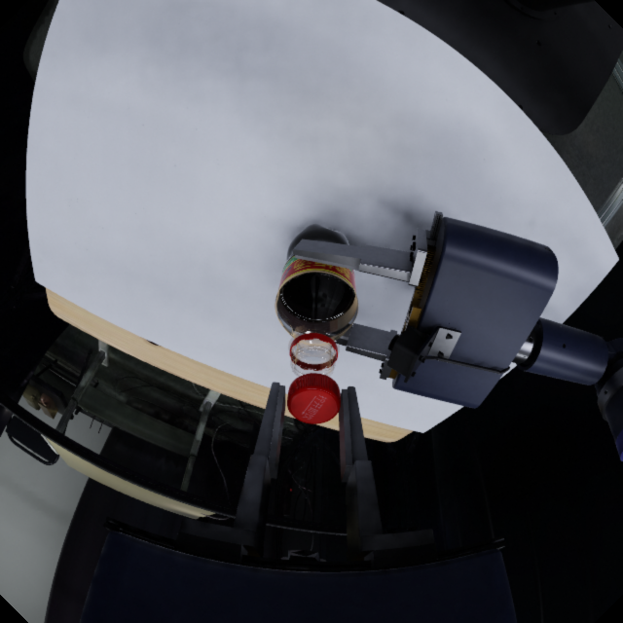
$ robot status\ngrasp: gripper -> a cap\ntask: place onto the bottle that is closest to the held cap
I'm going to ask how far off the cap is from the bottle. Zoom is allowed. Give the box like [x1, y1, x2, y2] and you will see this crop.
[270, 320, 370, 420]
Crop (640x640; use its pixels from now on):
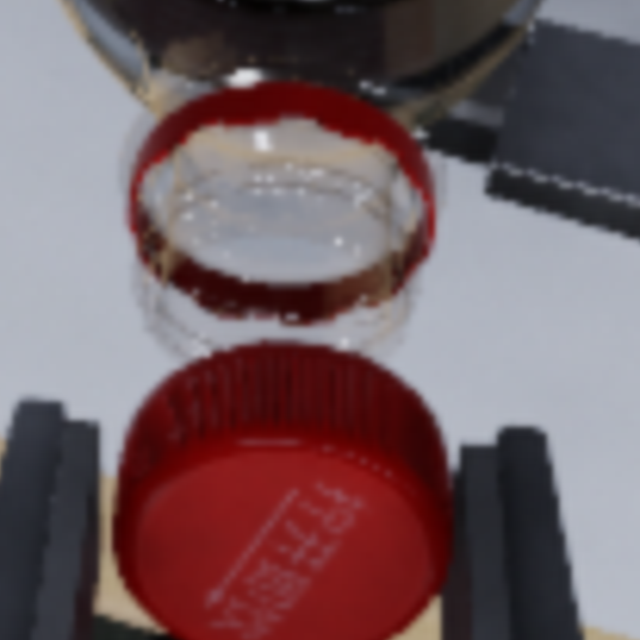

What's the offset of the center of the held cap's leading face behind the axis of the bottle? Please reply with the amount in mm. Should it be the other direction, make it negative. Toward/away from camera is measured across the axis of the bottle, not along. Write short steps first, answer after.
Leading end at [284, 467], bottle at [275, 316]
Gap along the axis ≈ 13.1 mm
Pushed straight on, it lands at [291, 354]
Its miss has a component of 37.7 px away from the viewer
Scale that way ≈ 6.65 px/mm
Offset = 37.7 / 6.65 = 5.7 mm
So: 5.7

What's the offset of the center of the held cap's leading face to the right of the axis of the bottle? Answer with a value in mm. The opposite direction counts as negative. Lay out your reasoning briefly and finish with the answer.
Leading end at [284, 467], bottle at [275, 316]
Gap along the axis ≈ 13.1 mm
Pushed straight on, it lands at [291, 354]
Its miss has a component of 18.2 px to the right
Scale that way ≈ 10.63 px/mm
Offset = 18.2 / 10.63 = 1.7 mm
So: 1.7

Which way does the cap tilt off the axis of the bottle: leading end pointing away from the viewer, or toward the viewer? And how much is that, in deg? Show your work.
If it were straight, the cap would be seen about 55° from end-on
It's seen about 41° from end-on
Its tail end leans 55 - 41 = 14° toward the viewer, so its leading end points away from the viewer
So: away, 14 deg
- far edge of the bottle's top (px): [270, 397]
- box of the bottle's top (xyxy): [139, 225, 408, 396]
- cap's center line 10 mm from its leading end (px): [282, 542]
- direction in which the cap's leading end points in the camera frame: [0.03, -0.42, 0.91]
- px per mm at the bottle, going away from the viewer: 6.8
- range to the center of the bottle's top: 17.3 cm
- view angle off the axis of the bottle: 51 deg
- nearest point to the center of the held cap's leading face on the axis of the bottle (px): [267, 430]
